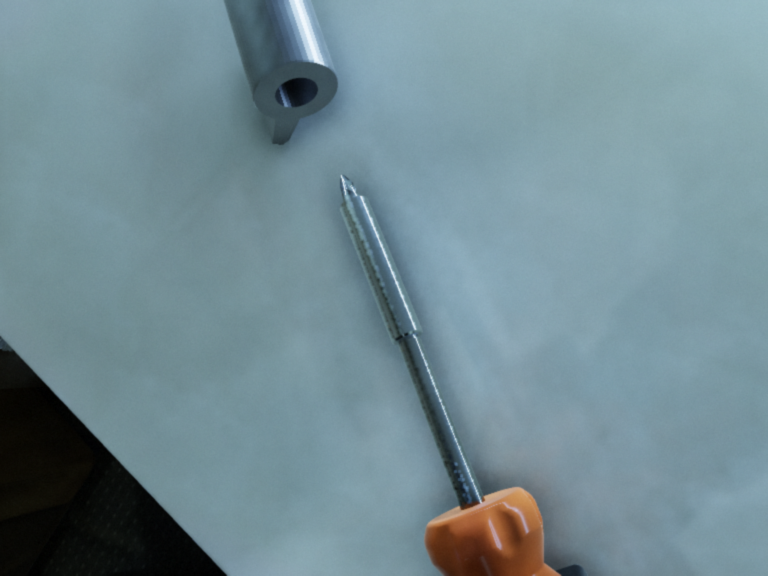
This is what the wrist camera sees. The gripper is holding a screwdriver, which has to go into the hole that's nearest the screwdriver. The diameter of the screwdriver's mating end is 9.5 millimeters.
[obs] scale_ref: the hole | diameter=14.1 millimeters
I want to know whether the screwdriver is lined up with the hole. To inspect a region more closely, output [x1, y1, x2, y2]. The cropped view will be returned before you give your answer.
[200, 40, 430, 270]
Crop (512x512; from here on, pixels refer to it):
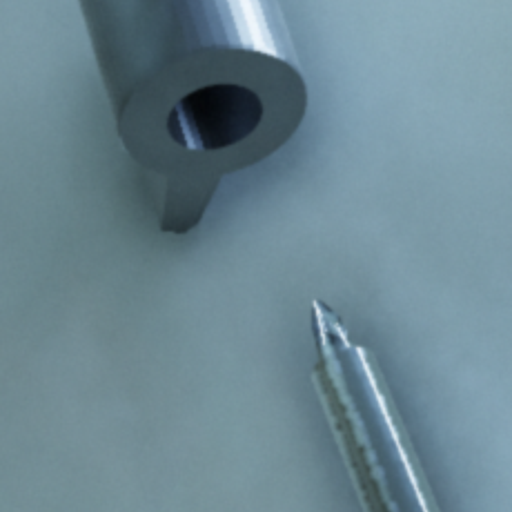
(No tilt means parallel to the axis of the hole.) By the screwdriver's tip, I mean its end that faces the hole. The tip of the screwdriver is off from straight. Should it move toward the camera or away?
toward
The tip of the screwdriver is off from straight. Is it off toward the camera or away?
away
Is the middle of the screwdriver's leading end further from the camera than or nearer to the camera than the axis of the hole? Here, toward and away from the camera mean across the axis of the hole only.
Further
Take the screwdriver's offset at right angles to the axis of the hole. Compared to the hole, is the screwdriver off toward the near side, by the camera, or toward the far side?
Toward the far side, 7.0 mm.
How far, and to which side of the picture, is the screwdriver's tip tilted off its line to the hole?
3° to the left
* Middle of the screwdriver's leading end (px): (316,301)
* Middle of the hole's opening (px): (215,118)
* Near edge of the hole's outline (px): (204,87)
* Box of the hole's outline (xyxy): [167, 83, 262, 150]
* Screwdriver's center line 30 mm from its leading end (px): (386,479)
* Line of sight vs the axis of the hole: 54°
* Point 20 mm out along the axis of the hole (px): (253,237)
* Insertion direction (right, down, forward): [-0.31, -0.92, 0.24]
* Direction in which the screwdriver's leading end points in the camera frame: [-0.34, -0.87, 0.34]
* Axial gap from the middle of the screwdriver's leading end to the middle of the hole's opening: 0.0287 m
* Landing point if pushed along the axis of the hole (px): (261,135)
